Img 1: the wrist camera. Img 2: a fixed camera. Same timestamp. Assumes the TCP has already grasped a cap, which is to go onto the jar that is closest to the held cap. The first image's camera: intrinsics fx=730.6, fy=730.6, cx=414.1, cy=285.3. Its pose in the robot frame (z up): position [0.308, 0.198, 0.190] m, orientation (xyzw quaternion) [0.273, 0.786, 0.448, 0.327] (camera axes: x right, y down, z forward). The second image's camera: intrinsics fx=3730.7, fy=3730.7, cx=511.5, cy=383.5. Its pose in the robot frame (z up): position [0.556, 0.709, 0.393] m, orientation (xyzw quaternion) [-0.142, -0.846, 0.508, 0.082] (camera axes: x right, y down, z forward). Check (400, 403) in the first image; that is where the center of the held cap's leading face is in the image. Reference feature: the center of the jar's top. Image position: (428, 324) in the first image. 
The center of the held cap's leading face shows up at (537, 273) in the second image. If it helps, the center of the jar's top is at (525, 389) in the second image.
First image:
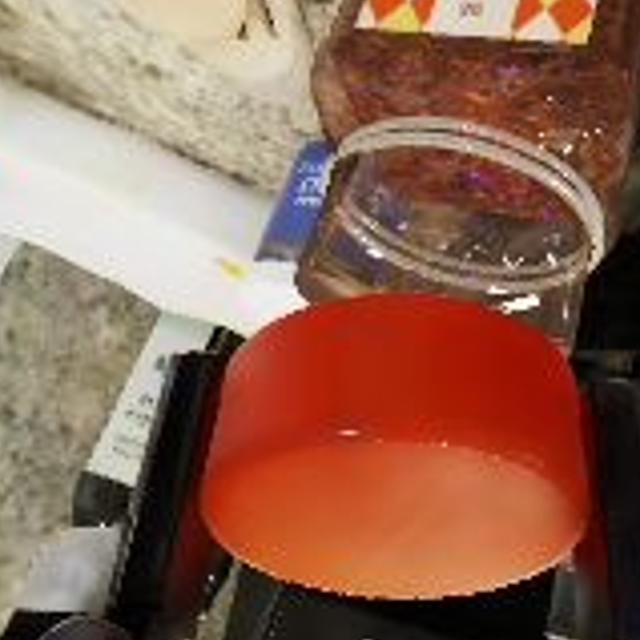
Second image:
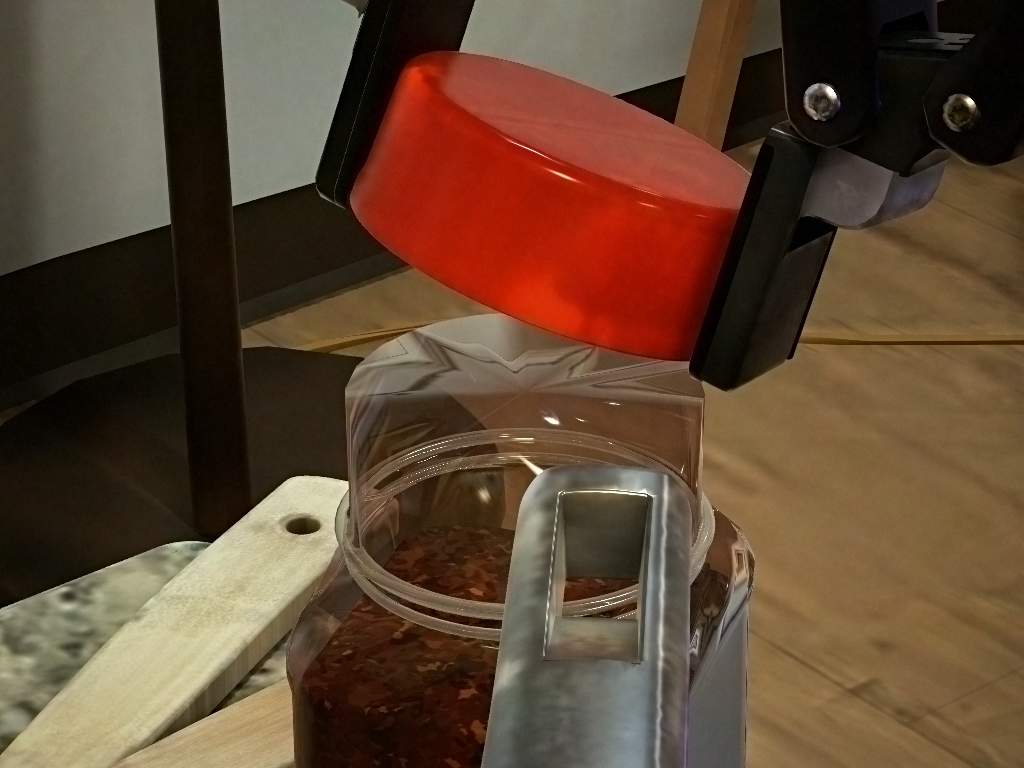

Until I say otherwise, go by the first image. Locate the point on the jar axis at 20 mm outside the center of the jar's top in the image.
(397, 432)

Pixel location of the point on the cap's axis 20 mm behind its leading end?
(394, 519)

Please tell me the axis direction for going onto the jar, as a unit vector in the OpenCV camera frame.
[0.27, -0.88, 0.38]

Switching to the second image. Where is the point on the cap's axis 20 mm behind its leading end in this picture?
(589, 143)

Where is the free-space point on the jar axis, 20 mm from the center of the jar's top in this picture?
(524, 262)

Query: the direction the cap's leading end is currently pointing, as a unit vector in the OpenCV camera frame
[-0.36, 0.89, 0.28]

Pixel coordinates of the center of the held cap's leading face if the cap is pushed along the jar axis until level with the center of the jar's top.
(537, 375)

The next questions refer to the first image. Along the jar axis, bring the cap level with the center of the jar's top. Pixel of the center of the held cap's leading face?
(426, 314)

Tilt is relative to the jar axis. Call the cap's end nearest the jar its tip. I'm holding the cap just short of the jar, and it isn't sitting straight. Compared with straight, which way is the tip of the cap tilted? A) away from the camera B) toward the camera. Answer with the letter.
A

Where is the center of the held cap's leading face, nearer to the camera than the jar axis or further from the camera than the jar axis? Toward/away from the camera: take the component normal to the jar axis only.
Nearer

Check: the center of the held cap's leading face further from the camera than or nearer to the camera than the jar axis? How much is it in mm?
Nearer, 4.6 mm

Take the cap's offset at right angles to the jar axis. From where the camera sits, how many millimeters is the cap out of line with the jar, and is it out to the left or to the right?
1.0 mm, to the left

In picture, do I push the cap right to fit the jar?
Yes

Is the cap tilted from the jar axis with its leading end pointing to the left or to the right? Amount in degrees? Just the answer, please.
Left, 12°

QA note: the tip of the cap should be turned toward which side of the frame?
Right

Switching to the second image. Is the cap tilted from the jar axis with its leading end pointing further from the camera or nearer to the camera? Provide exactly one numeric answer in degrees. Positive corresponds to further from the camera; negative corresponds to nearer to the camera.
-10

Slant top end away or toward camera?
toward
